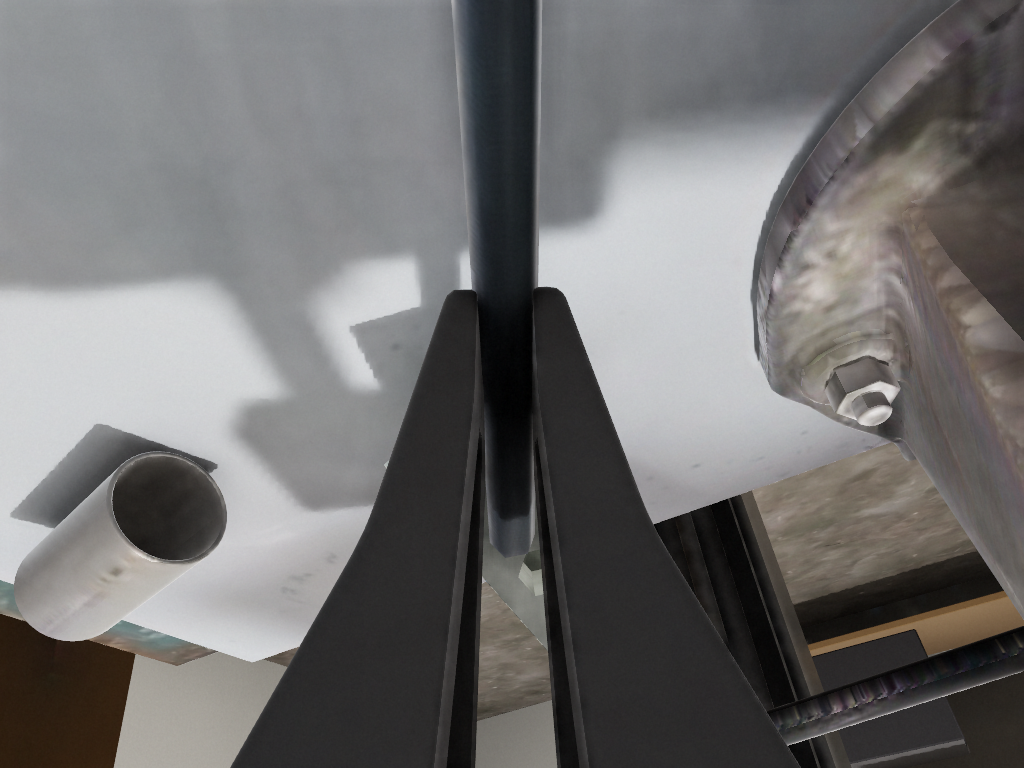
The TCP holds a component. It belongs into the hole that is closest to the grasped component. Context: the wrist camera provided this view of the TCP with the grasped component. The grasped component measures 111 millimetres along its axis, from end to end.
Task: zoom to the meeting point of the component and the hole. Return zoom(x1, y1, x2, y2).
zoom(340, 390, 670, 720)
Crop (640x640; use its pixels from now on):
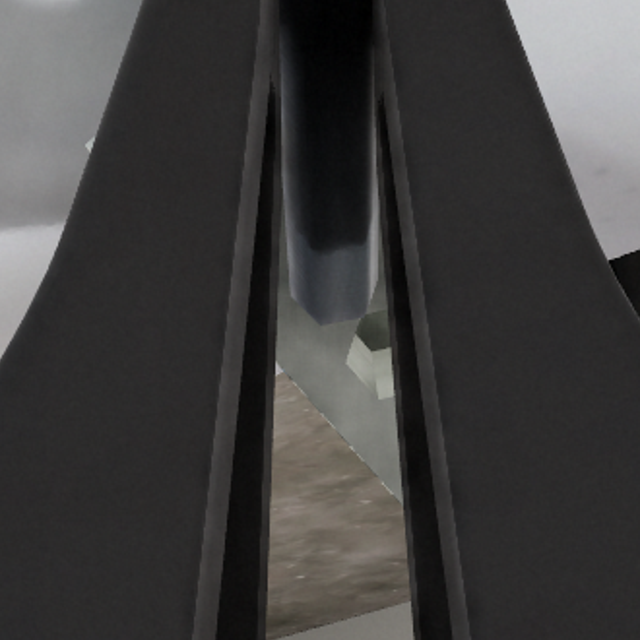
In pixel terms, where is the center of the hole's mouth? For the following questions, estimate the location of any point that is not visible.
[394, 351]
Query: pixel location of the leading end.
[334, 289]
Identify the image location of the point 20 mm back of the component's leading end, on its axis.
[330, 150]
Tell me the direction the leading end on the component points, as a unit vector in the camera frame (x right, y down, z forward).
[0.02, 0.67, 0.74]
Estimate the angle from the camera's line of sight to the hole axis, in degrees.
9
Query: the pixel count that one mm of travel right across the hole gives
11.2
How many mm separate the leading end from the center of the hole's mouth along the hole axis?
Hard to tell from nearly end-on: probably 4 to 18 mm. A look from the side would settle it.
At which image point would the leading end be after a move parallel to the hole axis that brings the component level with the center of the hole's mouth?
[334, 281]
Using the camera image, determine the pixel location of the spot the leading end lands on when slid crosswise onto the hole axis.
[396, 362]
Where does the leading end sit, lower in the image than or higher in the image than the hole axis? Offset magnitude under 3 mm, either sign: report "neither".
Higher
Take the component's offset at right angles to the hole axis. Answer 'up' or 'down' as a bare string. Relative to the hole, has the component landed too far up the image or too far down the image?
up
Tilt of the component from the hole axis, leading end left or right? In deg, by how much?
1° right
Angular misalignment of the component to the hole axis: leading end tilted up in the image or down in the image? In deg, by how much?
37° down
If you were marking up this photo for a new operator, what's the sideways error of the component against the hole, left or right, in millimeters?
Left, 5.3 mm
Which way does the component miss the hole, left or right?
left
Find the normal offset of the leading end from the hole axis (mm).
8.1
